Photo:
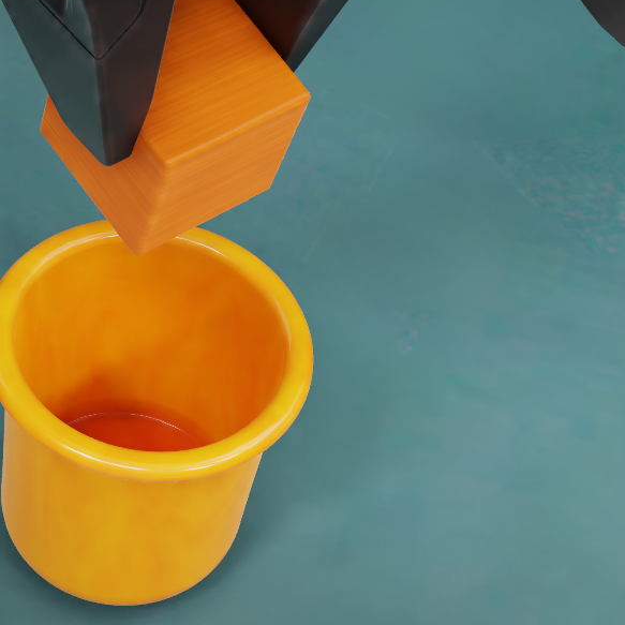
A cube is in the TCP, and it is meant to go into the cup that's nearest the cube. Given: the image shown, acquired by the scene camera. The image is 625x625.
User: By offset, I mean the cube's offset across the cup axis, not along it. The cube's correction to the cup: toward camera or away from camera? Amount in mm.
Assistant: Away from camera, 14.0 mm.
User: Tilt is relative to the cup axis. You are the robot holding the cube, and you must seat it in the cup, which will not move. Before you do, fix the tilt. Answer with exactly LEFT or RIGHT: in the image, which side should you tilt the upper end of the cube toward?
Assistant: LEFT
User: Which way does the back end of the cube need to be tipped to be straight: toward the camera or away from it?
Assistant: The back end needs to be tipped away from the camera.
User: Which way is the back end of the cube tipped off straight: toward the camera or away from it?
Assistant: The back end is tipped toward the camera.
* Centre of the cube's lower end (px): (156, 160)
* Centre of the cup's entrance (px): (152, 335)
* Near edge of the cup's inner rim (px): (133, 449)
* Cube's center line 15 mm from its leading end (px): (175, 103)
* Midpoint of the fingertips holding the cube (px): (180, 94)
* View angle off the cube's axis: 35°
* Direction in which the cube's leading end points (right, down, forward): [-0.31, 0.47, 0.83]
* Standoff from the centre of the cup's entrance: 58.8 mm
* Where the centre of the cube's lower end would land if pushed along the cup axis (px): (118, 392)
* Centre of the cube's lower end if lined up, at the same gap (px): (194, 102)
